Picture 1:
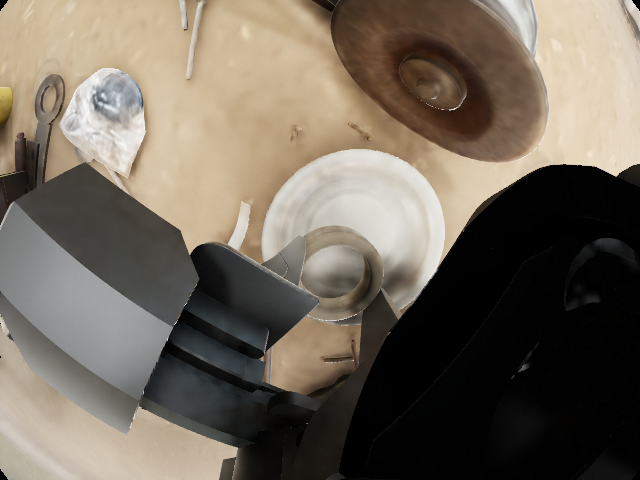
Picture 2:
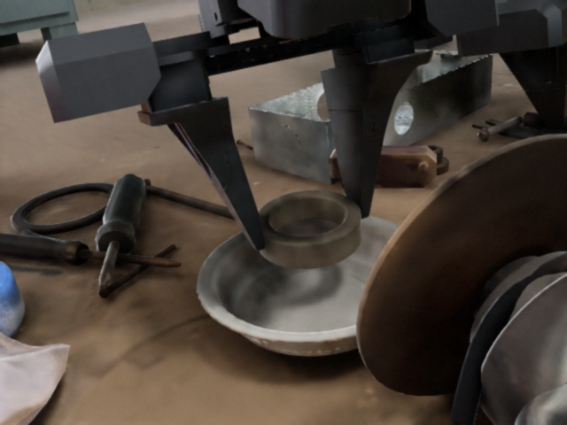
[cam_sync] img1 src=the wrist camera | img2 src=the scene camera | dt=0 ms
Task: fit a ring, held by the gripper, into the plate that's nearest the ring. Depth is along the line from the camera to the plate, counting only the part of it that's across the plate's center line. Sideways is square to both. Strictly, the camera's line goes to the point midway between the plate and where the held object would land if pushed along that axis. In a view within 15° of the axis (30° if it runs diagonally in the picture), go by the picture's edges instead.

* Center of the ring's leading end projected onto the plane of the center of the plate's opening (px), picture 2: (310, 244)
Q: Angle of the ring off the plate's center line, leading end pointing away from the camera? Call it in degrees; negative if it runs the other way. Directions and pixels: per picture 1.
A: 1
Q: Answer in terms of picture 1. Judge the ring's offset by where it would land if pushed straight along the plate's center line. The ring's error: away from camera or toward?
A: Away from the camera.
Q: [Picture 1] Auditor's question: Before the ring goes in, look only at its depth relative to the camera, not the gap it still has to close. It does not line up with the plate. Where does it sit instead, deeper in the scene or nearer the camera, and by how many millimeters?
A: Deeper in the scene, 4.0 mm
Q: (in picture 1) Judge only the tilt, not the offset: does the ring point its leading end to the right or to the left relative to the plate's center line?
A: Left
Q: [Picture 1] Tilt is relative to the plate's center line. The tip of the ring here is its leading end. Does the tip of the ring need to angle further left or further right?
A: Further right
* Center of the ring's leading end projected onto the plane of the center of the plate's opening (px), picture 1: (331, 267)
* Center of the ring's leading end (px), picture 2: (309, 239)
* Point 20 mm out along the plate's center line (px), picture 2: (309, 224)
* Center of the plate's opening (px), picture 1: (359, 248)
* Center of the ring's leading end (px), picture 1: (332, 269)
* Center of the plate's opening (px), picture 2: (313, 263)
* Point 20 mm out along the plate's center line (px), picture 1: (368, 264)
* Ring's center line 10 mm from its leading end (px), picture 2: (307, 221)
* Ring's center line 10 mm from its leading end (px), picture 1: (335, 277)
